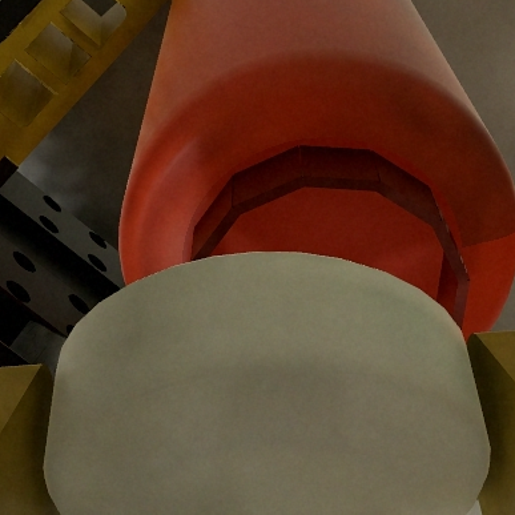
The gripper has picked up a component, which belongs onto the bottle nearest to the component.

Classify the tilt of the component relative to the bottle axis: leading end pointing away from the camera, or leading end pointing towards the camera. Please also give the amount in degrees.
towards, 21°
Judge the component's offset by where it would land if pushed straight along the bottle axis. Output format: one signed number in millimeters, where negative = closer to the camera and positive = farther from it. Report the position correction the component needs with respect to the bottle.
6.2
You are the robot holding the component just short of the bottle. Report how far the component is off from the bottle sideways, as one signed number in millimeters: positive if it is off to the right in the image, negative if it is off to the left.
-7.6 mm
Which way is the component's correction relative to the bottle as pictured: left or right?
Right
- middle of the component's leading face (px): (262, 374)
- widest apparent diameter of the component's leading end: 409 px
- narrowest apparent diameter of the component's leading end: 232 px
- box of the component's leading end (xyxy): [58, 242, 466, 476]
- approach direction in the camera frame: [0.01, -0.35, 0.94]
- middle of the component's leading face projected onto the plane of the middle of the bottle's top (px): (260, 262)
